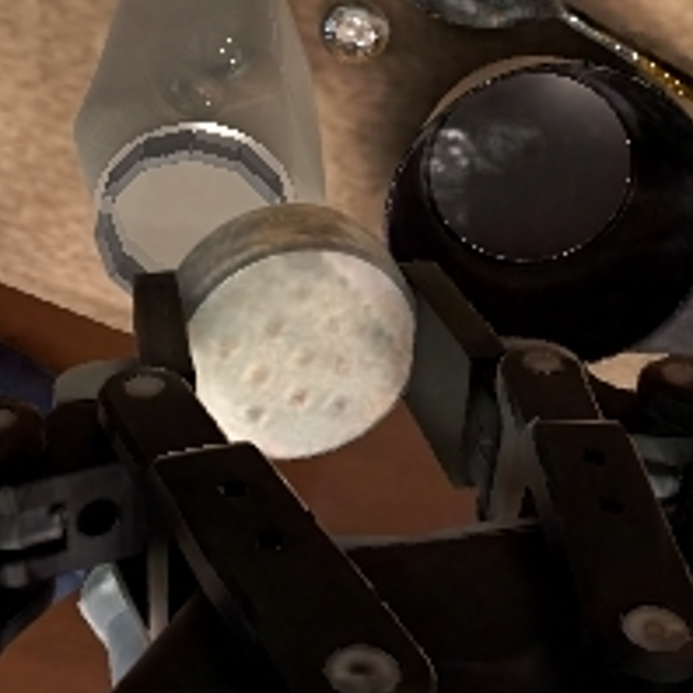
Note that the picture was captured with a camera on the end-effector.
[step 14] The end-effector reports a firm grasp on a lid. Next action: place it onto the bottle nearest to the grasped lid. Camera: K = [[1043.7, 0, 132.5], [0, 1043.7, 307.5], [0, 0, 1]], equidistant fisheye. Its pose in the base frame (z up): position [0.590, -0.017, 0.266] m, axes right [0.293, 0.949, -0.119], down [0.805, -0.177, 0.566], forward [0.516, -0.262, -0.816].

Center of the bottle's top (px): [191, 239]
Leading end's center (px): [282, 309]
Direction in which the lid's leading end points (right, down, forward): [-0.06, -0.50, 0.86]
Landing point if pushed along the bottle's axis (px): [282, 263]
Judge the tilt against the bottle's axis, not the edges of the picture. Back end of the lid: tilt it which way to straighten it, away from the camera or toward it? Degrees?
Away from the camera, 5°
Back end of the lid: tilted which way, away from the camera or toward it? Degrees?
Toward the camera, 5°
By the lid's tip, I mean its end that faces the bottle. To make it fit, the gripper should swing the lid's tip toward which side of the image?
Right
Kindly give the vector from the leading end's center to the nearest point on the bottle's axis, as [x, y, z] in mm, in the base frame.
[-8.6, -14.6, 0.0]
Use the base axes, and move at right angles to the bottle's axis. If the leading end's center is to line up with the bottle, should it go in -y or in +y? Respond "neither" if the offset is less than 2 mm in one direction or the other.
-y
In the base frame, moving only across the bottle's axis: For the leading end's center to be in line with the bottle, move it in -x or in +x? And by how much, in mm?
-x, 8.6 mm
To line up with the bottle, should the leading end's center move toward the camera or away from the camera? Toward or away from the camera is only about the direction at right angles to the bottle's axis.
Toward
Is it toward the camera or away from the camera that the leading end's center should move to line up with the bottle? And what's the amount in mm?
Toward, 3.9 mm
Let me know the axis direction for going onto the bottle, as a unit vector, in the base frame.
[0.00, 0.00, -1.00]
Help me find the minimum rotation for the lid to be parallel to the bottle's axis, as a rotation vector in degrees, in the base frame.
[11, 1, 0]
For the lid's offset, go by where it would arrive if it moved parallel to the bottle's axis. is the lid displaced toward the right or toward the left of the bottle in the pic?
toward the right
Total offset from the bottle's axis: 17.0 mm
